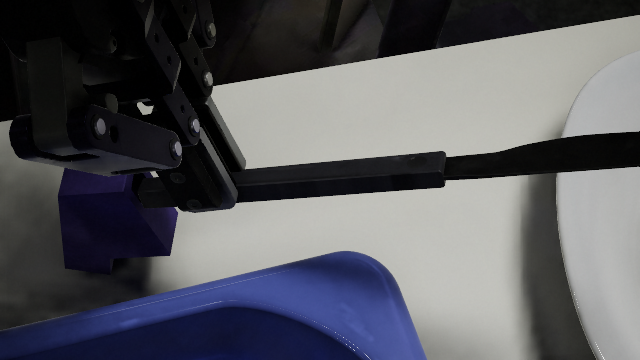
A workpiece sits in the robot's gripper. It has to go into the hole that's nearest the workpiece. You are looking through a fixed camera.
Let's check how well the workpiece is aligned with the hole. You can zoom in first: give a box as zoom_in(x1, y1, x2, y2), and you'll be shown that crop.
zoom_in(70, 130, 190, 250)
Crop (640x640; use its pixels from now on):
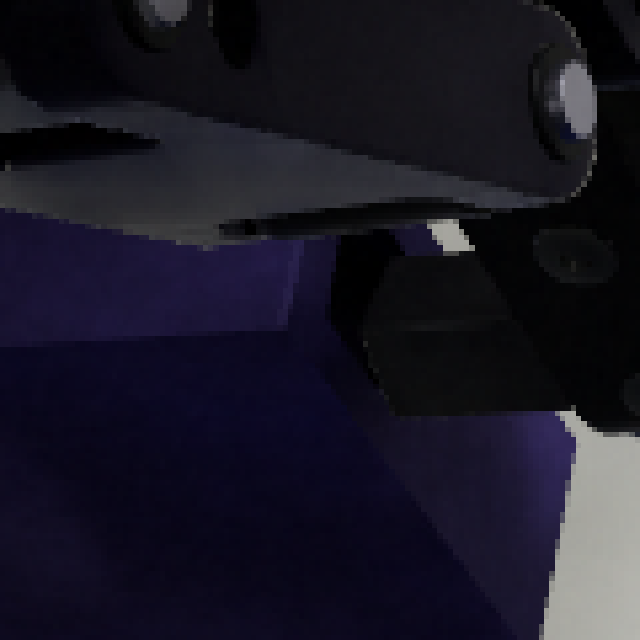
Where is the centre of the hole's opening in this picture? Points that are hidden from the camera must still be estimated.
[367, 285]
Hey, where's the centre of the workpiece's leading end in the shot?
[390, 337]
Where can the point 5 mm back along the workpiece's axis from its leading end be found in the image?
[457, 332]
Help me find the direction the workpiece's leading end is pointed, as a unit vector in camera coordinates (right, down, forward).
[-0.96, 0.08, 0.28]
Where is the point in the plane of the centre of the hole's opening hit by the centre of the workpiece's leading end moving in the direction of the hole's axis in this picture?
[349, 340]
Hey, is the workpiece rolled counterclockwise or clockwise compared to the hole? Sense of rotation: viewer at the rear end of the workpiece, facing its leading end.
clockwise
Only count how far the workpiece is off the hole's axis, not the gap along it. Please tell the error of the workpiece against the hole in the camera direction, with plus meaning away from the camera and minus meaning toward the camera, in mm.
-3 mm
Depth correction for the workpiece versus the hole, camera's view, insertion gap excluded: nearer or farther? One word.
farther
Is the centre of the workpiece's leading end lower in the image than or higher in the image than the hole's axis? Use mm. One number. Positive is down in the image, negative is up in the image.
4
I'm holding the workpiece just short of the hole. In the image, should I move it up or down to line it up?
up
